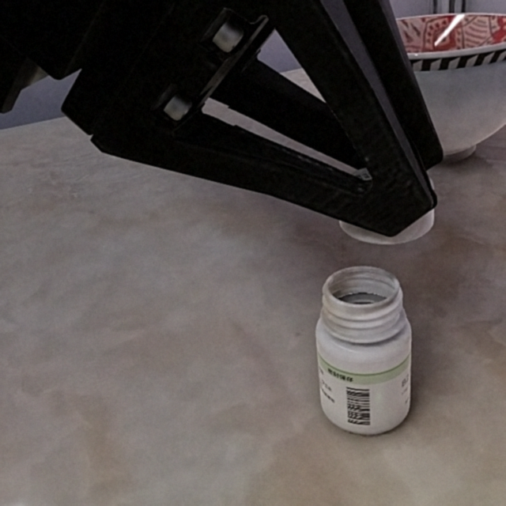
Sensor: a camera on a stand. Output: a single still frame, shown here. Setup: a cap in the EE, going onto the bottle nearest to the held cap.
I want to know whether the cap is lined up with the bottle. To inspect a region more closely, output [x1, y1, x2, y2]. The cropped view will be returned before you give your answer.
[290, 150, 480, 340]
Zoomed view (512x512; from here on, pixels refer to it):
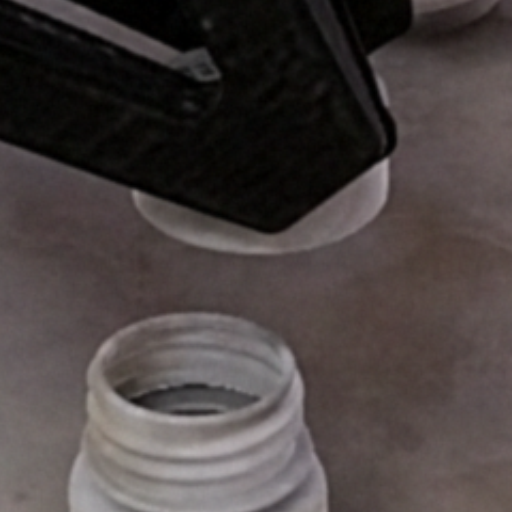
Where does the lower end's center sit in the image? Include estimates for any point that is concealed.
[257, 187]
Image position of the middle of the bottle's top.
[191, 363]
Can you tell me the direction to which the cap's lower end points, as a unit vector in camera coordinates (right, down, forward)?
[0.12, 0.83, 0.54]
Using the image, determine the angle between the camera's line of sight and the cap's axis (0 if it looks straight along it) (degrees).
59°
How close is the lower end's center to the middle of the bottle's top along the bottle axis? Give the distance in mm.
18.6 mm
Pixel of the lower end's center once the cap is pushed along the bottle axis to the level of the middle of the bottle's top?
[258, 336]
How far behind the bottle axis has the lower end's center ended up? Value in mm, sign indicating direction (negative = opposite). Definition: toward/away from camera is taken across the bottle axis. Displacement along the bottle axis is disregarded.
5.5
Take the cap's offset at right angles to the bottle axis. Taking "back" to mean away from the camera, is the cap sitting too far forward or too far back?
too far back
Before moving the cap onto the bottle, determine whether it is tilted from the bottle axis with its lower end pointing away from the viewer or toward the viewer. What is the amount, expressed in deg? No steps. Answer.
Away, 4°
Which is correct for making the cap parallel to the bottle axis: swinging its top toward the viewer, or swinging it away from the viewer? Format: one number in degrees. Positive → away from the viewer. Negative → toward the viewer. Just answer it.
4
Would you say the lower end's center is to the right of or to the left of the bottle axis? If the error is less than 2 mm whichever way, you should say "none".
Right
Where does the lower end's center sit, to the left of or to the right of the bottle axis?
Right
